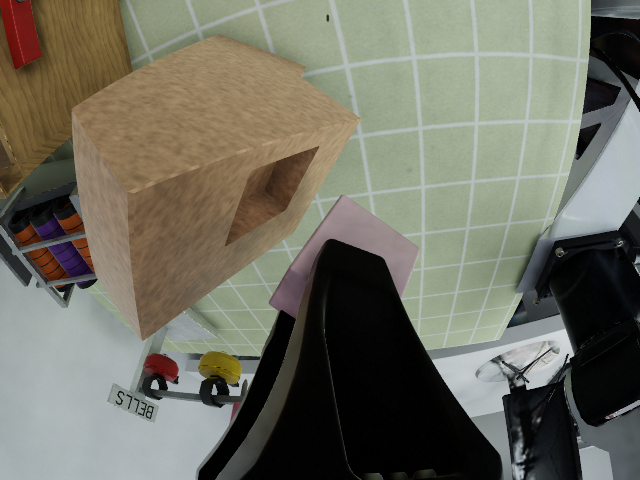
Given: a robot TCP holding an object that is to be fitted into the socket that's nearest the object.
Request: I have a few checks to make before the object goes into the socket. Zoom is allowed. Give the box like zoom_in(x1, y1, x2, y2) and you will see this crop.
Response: zoom_in(130, 90, 370, 330)
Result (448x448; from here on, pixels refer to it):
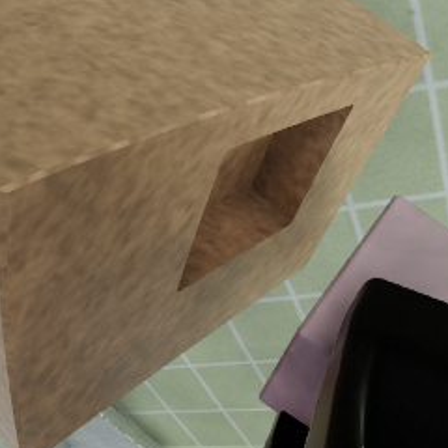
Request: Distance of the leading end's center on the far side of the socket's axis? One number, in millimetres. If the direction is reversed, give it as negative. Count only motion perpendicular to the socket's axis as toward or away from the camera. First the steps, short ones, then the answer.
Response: Leading end at (323, 299), socket at (265, 195)
Gap along the axis ≈ 24.5 mm
Pushed straight in, it lands at (232, 216)
Its miss has a component of 10.1 px nearer to the camera
Scale that way ≈ 1.78 px/mm
Offset = 10.1 / 1.78 = 5.7 mm
Answer: -5.7
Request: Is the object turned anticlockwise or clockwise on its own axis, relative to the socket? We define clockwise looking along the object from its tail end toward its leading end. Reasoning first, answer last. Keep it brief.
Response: Across its leading end, its midline runs from (272, 370) to (365, 240)
Matched to the socket, that would run from (278, 360) to (358, 251)
So it's rolled about 13° anticlockwise
Answer: anticlockwise
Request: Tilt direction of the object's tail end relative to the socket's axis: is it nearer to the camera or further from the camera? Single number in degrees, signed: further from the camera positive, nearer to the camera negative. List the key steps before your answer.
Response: If it were straight, the object would be seen about 81° from end-on
It's seen about 88° from end-on
Its tail end leans 88 - 81 = 7° further from the camera, so its leading end points nearer to the camera
Answer: 7
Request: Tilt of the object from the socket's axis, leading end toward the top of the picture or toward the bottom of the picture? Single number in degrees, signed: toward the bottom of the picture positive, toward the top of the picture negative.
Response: 8
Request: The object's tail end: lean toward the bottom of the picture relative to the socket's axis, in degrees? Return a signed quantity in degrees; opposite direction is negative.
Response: -8
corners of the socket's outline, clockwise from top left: (226, 150), (355, 103), (290, 224), (175, 293)
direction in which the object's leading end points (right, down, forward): [-0.82, -0.57, 0.00]
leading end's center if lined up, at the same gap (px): (352, 273)
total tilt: 11°
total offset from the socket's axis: 9.4 mm
